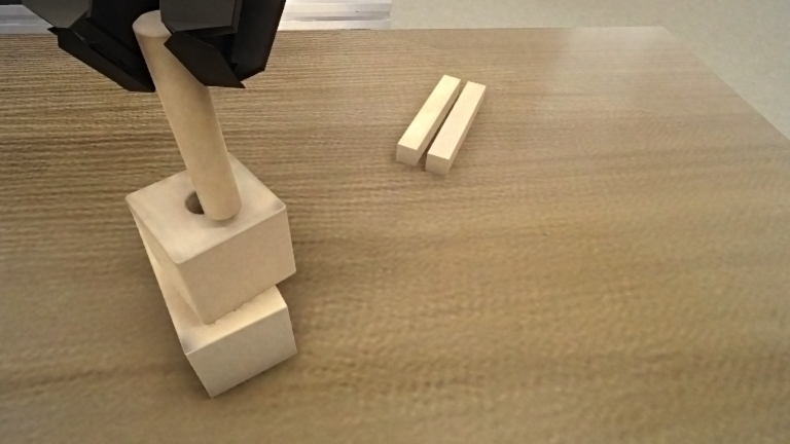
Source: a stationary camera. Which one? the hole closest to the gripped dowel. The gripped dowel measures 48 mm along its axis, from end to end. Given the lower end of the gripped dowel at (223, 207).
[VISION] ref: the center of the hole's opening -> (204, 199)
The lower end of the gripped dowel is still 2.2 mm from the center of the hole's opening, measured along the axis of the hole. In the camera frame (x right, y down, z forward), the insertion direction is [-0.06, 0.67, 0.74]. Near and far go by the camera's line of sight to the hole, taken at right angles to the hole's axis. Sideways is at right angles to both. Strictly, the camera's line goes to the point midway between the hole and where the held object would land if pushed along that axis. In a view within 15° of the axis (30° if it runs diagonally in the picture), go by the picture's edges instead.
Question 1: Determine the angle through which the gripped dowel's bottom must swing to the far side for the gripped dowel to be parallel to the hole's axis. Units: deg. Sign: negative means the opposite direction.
-1
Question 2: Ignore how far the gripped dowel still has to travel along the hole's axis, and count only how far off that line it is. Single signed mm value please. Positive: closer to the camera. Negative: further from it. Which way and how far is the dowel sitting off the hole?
6.8
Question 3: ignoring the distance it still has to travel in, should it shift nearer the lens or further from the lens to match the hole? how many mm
further from the lens, 6.8 mm
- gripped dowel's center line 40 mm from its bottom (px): (174, 61)
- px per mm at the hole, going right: 4.1
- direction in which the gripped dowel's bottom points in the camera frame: [-0.05, 0.66, 0.75]
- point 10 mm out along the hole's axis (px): (194, 171)
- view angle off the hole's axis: 47°
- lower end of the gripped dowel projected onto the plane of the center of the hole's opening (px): (225, 213)
